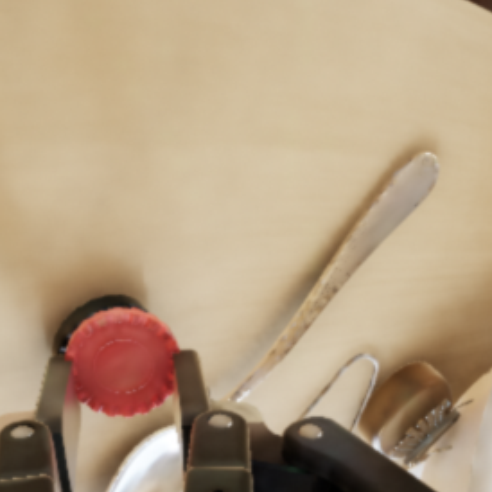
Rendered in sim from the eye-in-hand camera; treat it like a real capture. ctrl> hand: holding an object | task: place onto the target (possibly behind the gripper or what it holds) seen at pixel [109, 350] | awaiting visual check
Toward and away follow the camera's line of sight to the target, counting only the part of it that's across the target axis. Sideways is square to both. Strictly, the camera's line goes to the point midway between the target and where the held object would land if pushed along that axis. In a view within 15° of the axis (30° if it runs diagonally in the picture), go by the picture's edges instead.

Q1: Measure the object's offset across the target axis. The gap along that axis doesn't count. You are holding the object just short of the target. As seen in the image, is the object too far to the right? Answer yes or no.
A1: Yes
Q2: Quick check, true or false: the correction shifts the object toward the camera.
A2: False
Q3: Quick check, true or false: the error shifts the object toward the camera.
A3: True
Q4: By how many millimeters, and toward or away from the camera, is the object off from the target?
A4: 3 mm toward the camera.
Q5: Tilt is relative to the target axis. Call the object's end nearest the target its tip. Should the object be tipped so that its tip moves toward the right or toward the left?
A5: Its tip should move toward the left.
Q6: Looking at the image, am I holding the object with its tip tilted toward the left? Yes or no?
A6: No
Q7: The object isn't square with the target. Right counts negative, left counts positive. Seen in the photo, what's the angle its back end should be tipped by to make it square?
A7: -14°
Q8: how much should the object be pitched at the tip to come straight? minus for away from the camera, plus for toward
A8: +24°
